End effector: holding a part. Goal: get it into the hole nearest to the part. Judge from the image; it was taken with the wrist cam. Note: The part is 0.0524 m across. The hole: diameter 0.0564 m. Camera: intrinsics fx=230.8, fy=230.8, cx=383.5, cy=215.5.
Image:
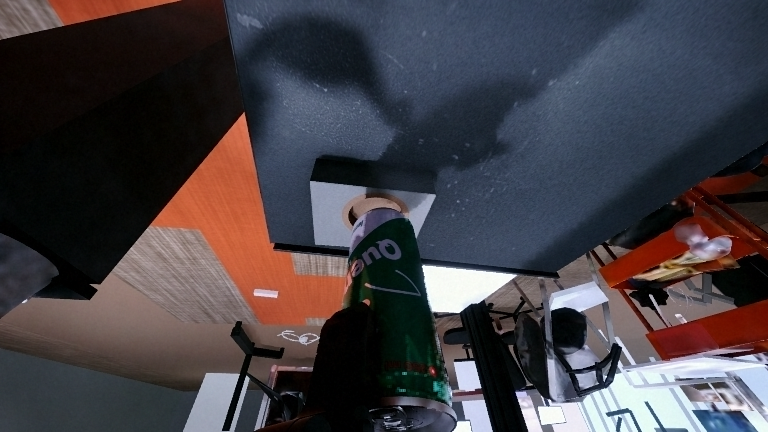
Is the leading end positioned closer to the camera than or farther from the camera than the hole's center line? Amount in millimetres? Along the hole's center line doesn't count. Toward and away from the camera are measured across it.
Closer, 21.2 mm

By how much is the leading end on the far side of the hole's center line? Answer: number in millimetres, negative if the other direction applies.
-21.2

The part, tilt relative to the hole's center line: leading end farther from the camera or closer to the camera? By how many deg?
Farther, 15 deg

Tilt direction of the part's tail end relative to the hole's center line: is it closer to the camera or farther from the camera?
Closer

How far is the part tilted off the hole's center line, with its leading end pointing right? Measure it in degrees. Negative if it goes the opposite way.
0
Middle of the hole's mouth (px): (375, 217)
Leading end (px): (382, 229)
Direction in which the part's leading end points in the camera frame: [-0.03, -0.55, 0.83]
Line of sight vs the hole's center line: 48 deg
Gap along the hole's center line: 33.2 mm
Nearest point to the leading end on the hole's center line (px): (376, 243)
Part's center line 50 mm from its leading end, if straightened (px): (384, 283)
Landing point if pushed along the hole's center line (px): (381, 202)
